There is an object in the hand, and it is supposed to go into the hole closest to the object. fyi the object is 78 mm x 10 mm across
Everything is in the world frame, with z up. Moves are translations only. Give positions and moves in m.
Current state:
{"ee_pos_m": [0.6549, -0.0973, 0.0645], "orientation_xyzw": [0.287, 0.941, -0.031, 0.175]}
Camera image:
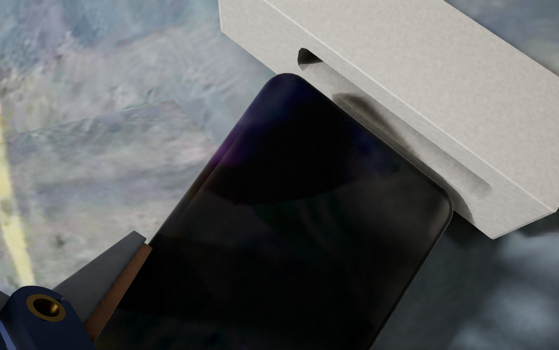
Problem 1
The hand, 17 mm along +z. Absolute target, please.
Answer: [0.6549, -0.0973, 0.0815]
